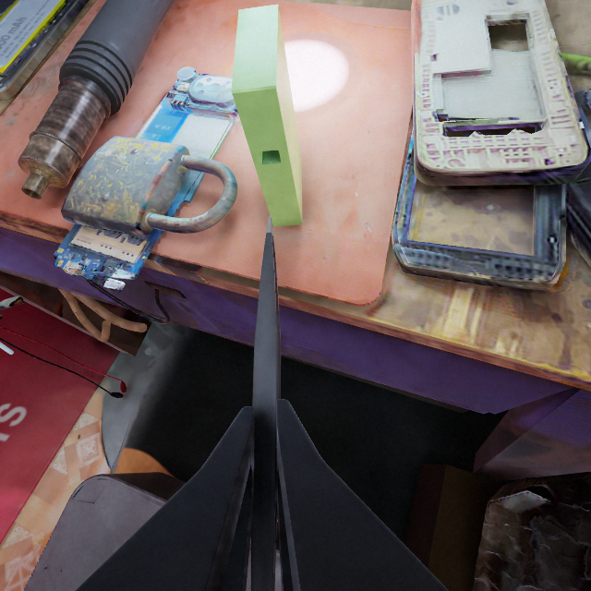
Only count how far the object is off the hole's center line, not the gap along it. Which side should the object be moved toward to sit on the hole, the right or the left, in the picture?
left
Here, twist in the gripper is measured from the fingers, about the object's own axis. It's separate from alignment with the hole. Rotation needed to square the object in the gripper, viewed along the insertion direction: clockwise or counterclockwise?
Clockwise
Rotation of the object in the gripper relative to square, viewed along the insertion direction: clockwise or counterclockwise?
Counterclockwise
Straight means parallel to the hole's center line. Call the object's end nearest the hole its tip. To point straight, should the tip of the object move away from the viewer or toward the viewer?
away
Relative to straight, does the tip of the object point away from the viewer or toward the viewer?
toward
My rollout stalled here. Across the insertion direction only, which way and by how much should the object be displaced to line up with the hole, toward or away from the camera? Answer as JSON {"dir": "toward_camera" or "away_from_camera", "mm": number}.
{"dir": "toward_camera", "mm": 2}
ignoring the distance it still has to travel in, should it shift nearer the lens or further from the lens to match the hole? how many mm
nearer the lens, 2 mm
